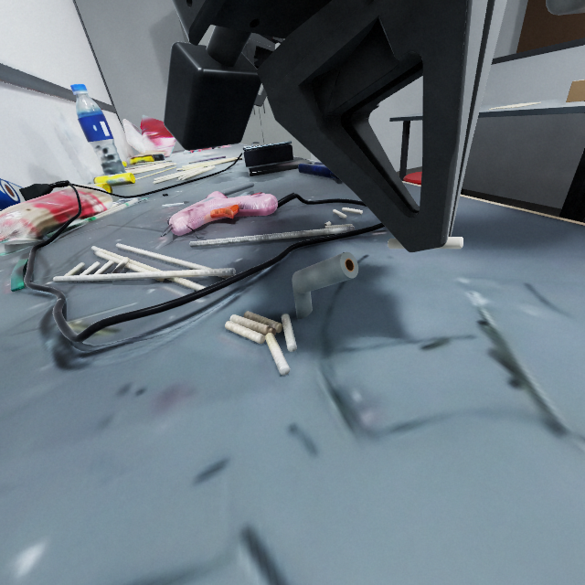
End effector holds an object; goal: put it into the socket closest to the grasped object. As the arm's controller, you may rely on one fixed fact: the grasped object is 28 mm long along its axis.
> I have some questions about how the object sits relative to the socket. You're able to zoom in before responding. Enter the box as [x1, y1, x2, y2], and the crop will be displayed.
[300, 160, 480, 340]
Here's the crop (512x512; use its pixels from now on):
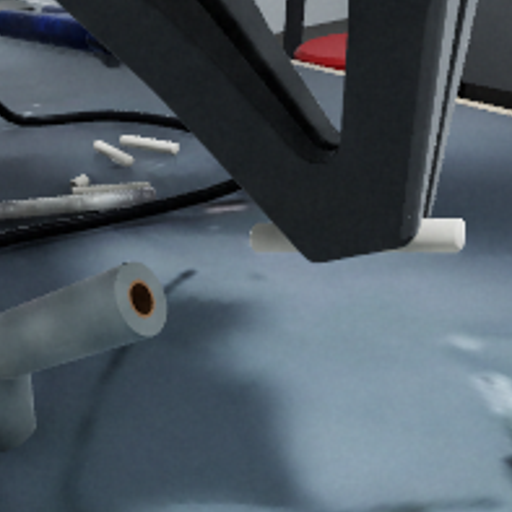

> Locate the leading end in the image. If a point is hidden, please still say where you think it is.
(254, 237)

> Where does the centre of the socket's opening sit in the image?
(141, 298)

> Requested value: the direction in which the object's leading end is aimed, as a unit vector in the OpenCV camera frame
[-0.75, -0.10, 0.66]

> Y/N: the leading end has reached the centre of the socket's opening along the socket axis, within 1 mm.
no

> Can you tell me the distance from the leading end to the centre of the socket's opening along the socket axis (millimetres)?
22.7 mm

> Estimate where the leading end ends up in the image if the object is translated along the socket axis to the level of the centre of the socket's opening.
(140, 280)

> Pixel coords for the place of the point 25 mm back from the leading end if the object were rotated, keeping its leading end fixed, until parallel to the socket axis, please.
(422, 175)

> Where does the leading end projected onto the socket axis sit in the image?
(256, 258)

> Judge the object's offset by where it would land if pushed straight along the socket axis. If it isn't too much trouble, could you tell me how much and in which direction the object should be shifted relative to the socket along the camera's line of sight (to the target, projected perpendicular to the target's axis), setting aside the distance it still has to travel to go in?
1.5 mm toward the camera

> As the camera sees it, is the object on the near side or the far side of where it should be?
the far side

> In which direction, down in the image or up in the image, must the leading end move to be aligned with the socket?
down

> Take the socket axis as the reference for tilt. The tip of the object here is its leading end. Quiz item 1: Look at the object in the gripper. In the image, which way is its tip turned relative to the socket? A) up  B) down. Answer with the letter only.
A

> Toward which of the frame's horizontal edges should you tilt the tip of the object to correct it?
Toward the bottom edge

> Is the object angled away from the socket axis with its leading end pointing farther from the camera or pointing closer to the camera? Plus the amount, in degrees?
closer, 5°

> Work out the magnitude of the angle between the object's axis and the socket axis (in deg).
20°
